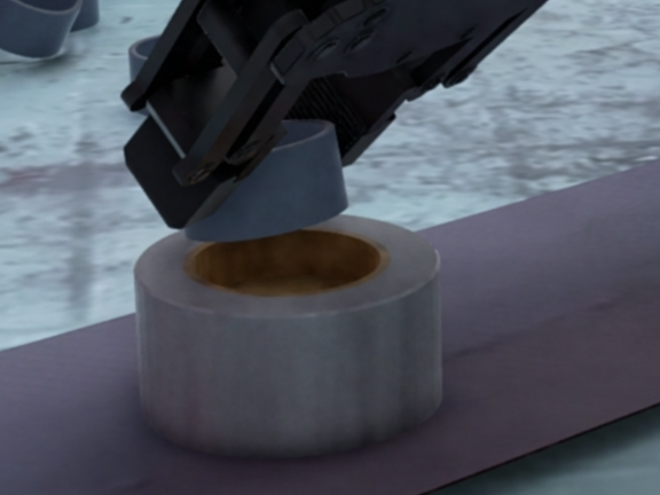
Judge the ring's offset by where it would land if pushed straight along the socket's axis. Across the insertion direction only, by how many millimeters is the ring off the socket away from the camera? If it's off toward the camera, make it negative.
+8.0 mm

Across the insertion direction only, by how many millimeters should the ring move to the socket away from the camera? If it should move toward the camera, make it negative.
-8.0 mm

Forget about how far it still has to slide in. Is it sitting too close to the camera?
No

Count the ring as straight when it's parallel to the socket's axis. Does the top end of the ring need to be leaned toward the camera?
Yes

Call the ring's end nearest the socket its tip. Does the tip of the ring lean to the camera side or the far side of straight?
It leans to the camera side, by 7°.

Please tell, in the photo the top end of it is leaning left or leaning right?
left

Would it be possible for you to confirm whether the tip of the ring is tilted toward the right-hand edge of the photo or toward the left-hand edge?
It is tilted toward the right-hand edge.

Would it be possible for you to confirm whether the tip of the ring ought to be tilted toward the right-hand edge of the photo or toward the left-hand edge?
It ought to be tilted toward the left-hand edge.

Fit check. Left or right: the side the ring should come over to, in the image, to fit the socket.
Right
